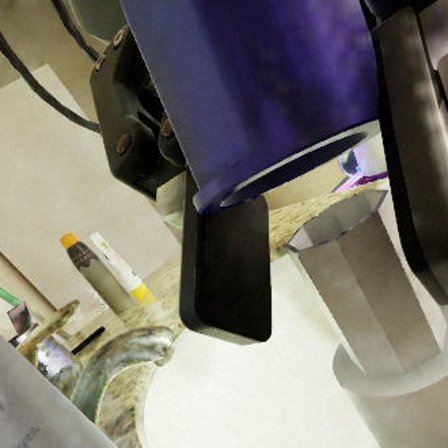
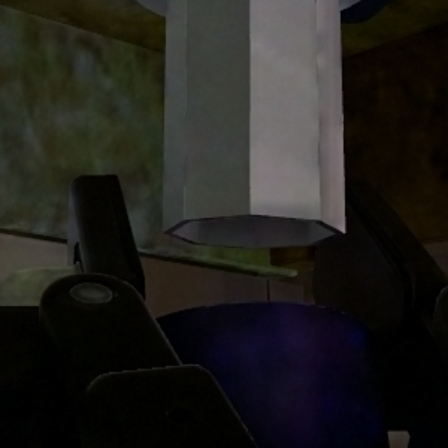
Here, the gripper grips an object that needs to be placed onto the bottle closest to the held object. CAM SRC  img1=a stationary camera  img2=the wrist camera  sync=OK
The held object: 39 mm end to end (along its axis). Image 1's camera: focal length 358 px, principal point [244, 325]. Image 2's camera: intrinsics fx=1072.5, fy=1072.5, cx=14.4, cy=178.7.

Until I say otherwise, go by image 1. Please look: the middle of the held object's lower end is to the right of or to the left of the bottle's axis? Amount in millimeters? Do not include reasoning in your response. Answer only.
Left, 3 mm

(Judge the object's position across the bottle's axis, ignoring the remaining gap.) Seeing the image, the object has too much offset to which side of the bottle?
The left

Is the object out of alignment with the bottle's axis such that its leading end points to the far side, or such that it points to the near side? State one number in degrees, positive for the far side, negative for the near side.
-14

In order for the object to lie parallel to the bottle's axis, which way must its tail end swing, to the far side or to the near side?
Near side

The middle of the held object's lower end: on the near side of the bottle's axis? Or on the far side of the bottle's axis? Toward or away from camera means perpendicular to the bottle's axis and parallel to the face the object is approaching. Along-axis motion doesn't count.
Near side

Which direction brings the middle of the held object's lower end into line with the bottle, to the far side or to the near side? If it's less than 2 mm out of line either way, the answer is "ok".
Far side

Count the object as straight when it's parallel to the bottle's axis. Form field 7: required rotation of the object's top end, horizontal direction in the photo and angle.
Left, 7°

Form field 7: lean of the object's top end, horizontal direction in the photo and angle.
Right, 7°

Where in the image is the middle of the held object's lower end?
[291, 172]

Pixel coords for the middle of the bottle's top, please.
[333, 219]

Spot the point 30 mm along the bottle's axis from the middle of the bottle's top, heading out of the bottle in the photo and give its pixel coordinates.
[259, 75]

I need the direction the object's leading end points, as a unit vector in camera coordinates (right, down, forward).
[0.40, 0.89, 0.22]

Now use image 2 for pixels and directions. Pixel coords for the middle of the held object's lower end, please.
[243, 347]

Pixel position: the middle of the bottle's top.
[252, 233]

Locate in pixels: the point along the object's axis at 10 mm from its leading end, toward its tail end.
[249, 417]

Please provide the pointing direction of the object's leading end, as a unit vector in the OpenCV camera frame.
[0.02, -0.87, 0.48]

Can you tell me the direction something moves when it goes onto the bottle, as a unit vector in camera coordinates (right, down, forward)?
[0.05, -0.97, 0.24]

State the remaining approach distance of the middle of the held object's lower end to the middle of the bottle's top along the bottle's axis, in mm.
14 mm

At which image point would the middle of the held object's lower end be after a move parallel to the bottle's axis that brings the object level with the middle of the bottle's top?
[243, 247]

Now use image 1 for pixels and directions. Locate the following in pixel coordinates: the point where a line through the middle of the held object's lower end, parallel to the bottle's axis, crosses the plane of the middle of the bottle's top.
[328, 241]

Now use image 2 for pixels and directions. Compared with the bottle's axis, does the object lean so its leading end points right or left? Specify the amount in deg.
Left, 5°

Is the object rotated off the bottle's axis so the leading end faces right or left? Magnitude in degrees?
Left, 5°
